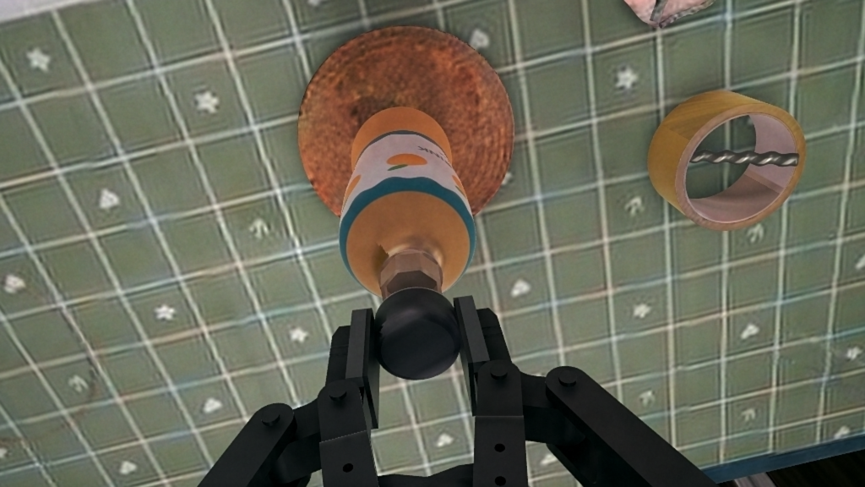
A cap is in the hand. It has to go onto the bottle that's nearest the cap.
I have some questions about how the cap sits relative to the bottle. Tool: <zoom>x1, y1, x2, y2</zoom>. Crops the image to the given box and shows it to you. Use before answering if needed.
<zoom>330, 220, 470, 360</zoom>
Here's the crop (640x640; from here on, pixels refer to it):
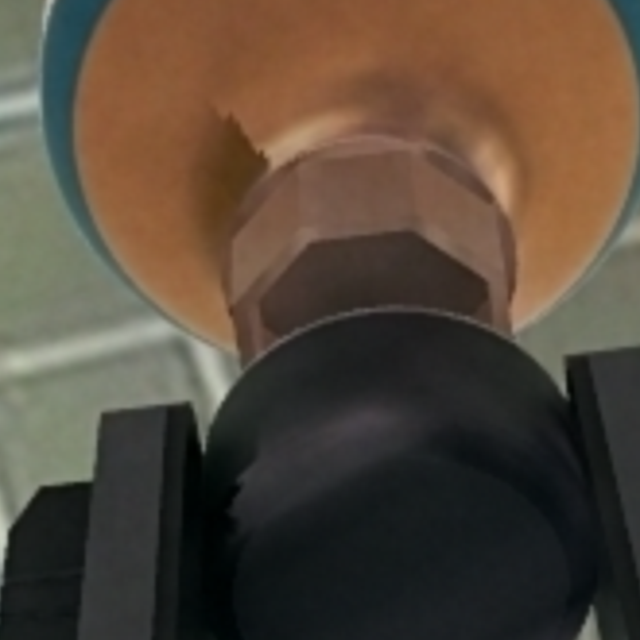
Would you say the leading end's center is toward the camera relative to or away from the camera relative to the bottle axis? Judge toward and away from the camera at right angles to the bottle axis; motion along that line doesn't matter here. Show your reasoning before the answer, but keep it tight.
Leading end at (391, 450), bottle at (376, 339)
Gap along the axis ≈ 12.4 mm
Pushed straight on, it lands at (384, 370)
Its miss has a component of 31.0 px away from the camera
Scale that way ≈ 10.22 px/mm
Offset = 31.0 / 10.22 = 3.0 mm
So: away
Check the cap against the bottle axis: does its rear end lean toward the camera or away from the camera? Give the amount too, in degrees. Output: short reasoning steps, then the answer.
If it were straight, the cap would be seen about 33° from end-on
It's seen about 37° from end-on
Its rear end leans 37 - 33 = 4° away from the camera, so its leading end points toward the camera
So: 4° away
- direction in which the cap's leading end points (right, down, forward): [-0.07, -0.49, 0.87]
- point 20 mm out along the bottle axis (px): (387, 471)
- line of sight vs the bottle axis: 31°
